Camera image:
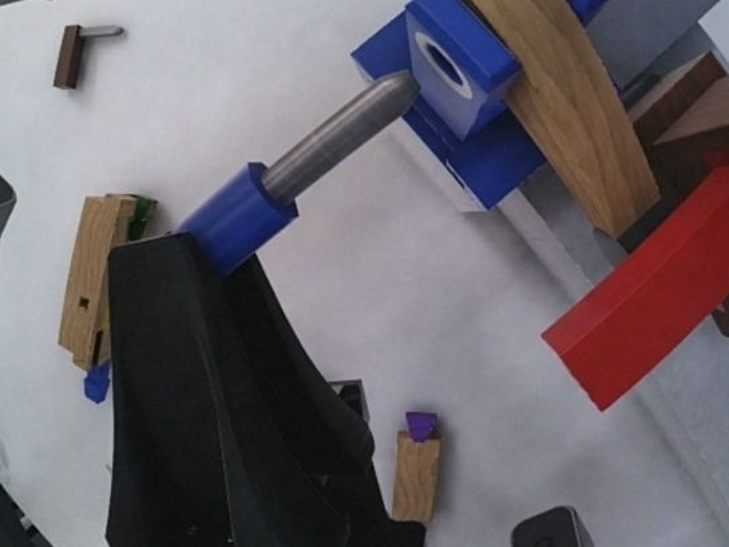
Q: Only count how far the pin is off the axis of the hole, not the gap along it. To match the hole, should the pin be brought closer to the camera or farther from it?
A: Closer
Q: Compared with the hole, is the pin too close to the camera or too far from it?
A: Too far
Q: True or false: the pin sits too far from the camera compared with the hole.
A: True
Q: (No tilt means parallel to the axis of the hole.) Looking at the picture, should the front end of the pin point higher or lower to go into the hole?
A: higher
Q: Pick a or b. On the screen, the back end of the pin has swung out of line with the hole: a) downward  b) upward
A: b
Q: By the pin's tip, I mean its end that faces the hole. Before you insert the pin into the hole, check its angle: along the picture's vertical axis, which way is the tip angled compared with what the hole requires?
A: Down
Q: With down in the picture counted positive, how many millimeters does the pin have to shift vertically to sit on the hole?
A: 1.4 mm
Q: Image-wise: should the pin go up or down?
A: Down
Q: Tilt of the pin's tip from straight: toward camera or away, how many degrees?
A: Toward, 7°
